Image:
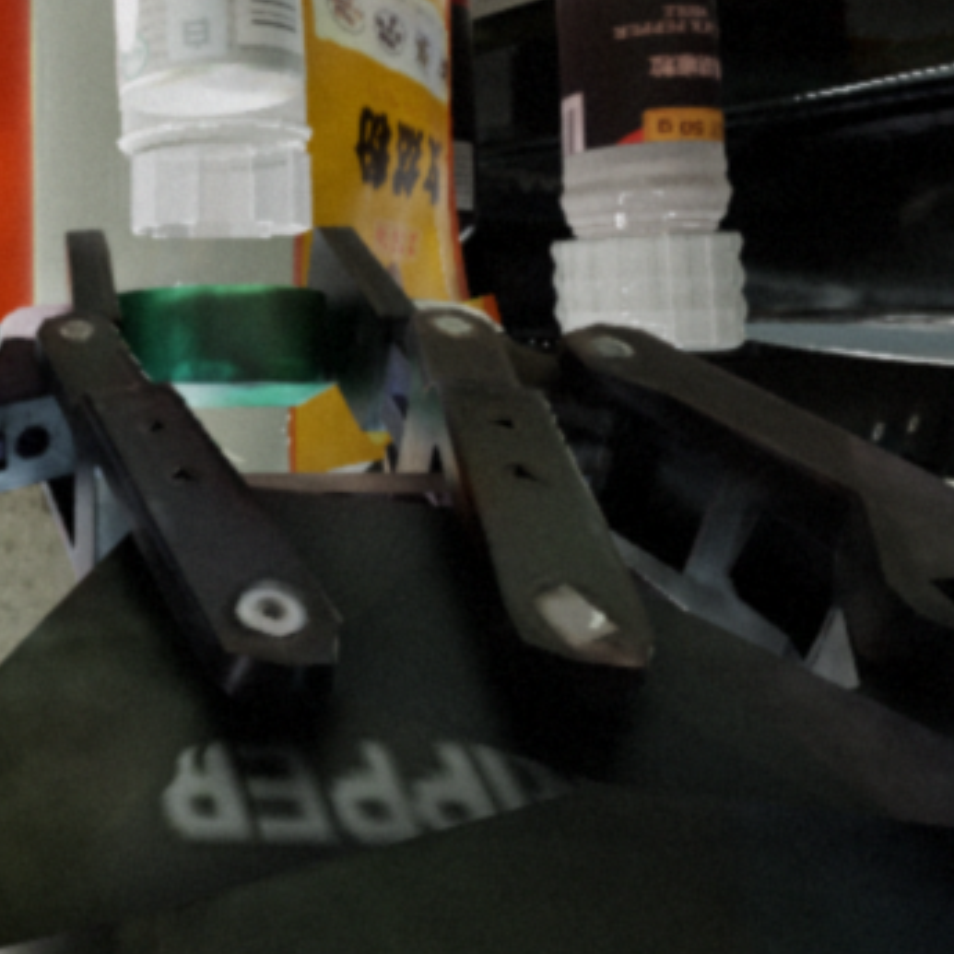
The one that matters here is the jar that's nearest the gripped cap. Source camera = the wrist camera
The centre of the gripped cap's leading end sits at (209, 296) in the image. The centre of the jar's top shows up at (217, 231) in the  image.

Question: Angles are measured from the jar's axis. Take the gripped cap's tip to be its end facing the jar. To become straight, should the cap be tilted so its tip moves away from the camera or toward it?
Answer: It should be tilted so its tip moves toward the camera.
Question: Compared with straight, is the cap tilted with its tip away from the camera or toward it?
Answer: It's tilted with its tip away from the camera.
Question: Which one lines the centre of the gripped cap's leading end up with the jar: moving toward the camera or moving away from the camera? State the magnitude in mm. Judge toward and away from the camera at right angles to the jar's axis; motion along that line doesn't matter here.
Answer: Can't tell exactly from this view: somewhere between 6.0 mm away and 31.0 mm away. A closer look or another angle would help.
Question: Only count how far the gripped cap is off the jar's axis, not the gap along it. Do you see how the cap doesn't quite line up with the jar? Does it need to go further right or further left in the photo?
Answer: It needs to go further right.
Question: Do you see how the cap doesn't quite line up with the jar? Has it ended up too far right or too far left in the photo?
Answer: It's ended up too far left.
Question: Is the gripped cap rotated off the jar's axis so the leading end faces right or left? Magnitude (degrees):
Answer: 1° left
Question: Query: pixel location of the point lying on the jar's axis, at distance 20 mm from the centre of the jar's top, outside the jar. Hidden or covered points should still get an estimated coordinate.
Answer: (219, 330)
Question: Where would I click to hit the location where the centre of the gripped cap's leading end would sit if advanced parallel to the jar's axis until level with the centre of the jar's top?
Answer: (208, 223)
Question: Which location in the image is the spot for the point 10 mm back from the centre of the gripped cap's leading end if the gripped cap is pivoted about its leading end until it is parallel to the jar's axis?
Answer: (211, 351)
